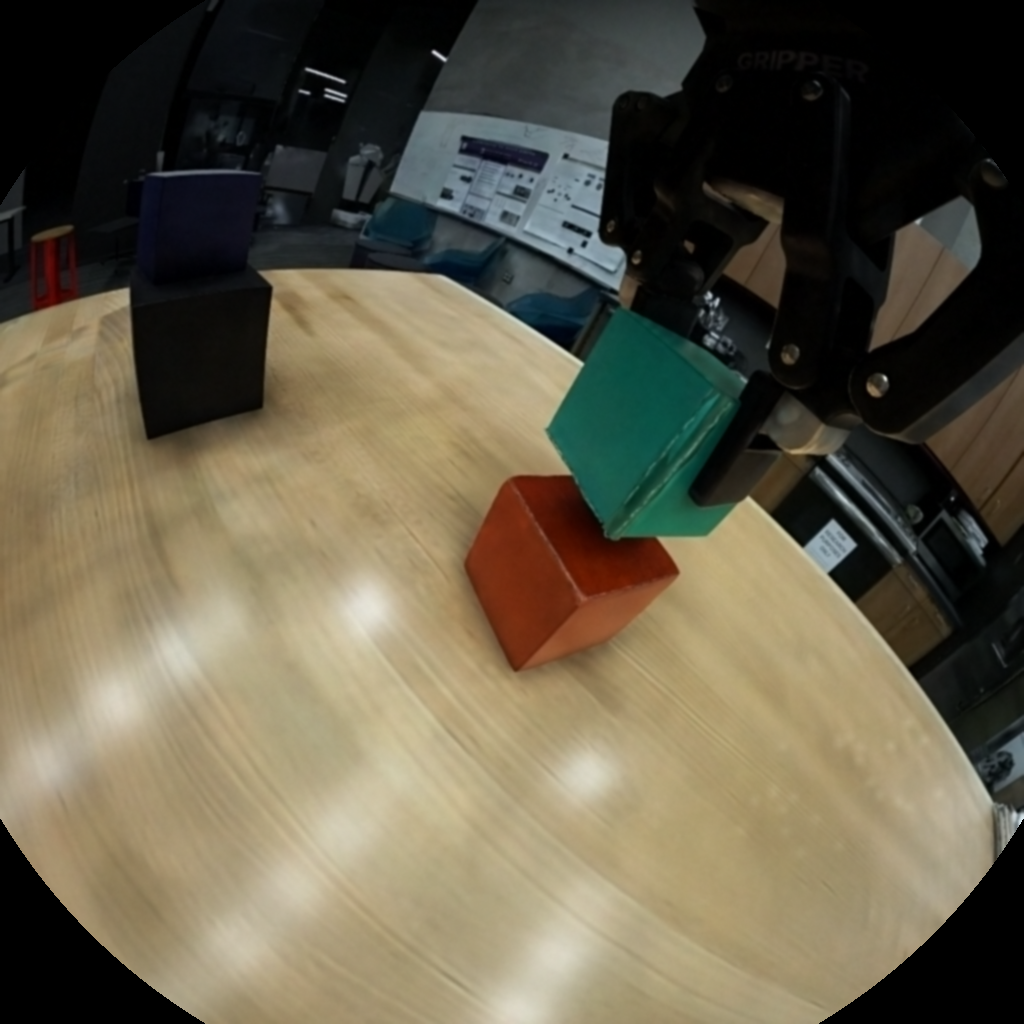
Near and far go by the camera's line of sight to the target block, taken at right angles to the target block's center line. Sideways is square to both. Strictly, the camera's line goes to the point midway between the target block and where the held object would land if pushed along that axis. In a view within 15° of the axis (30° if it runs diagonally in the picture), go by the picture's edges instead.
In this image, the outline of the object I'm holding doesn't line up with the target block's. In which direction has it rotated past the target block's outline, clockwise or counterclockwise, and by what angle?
Clockwise, 6°.

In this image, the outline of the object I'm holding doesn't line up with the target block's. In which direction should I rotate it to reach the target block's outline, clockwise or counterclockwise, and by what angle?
Counterclockwise, 6°.

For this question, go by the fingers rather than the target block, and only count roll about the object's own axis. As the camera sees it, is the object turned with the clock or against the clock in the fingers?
against

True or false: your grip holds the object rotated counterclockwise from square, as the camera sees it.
True
